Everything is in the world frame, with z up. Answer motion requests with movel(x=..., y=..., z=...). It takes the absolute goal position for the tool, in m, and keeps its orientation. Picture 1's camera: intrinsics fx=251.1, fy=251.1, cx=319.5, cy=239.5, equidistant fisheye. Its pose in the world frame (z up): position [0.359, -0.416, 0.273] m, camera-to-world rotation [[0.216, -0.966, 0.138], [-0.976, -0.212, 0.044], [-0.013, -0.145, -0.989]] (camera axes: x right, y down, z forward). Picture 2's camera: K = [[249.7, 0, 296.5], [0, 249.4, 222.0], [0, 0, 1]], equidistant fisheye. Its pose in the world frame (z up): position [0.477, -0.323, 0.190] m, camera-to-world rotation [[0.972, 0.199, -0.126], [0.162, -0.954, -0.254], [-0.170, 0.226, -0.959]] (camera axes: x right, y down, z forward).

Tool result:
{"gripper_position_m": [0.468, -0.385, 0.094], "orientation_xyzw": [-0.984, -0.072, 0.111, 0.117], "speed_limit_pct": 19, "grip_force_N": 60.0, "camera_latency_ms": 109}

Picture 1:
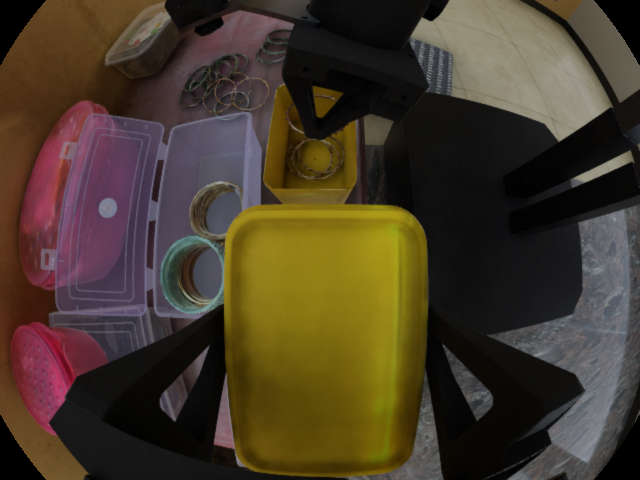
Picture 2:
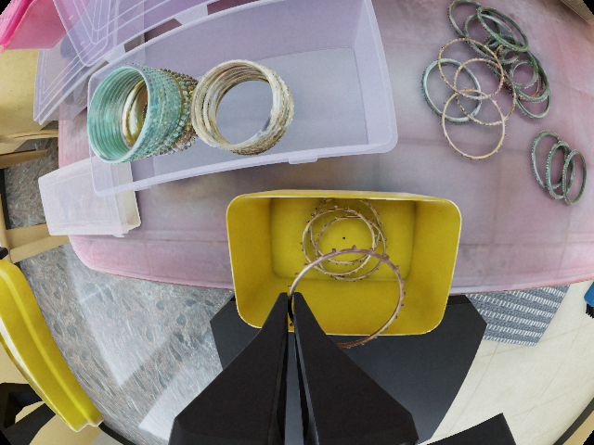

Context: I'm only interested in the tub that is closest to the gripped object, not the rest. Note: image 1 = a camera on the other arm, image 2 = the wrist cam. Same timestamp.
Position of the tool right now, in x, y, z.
[0.468, -0.385, 0.094]
